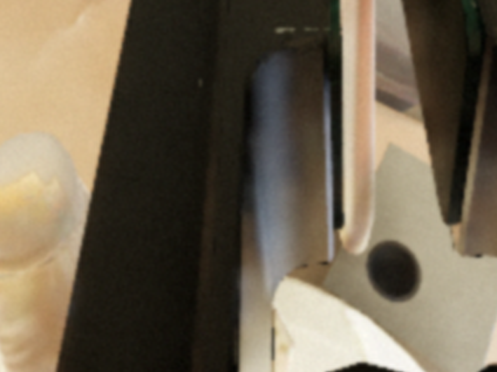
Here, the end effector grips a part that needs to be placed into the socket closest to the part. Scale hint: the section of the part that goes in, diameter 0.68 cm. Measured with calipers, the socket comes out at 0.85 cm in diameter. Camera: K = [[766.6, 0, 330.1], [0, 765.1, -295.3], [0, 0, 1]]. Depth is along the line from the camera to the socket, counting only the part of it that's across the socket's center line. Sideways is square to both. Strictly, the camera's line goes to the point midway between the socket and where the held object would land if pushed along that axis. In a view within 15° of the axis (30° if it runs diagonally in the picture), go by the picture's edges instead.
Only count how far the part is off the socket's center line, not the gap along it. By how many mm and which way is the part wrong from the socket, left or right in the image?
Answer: 8.2 mm left
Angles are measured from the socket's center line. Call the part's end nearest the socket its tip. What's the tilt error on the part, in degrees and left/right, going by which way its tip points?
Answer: 11° right
